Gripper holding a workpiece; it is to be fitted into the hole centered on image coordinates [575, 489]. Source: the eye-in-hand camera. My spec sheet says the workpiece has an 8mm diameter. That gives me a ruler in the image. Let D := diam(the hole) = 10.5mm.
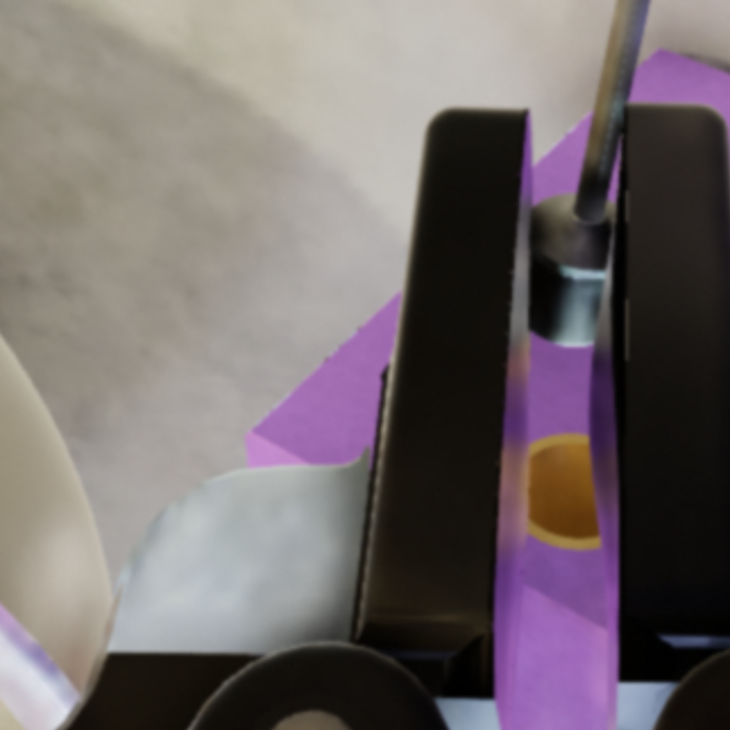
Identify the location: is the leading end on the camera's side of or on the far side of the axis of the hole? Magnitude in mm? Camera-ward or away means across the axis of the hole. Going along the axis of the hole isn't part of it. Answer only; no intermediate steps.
camera's side, 7 mm

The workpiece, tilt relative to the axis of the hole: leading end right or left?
left

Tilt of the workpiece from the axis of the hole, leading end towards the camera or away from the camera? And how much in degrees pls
towards, 1 degree

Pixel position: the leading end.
(567, 314)

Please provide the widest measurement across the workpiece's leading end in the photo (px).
101 px

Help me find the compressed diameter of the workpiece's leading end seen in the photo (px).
68 px

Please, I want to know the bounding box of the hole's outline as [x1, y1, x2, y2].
[515, 443, 635, 538]

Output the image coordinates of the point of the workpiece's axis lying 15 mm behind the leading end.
(602, 145)

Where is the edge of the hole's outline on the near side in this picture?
(570, 538)

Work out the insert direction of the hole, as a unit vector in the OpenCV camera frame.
[-0.07, 0.78, 0.62]

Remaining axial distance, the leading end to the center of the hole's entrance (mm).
28 mm

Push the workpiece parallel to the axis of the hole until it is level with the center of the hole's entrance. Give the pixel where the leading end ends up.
(541, 556)

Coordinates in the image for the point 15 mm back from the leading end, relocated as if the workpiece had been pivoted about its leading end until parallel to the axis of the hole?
(584, 145)
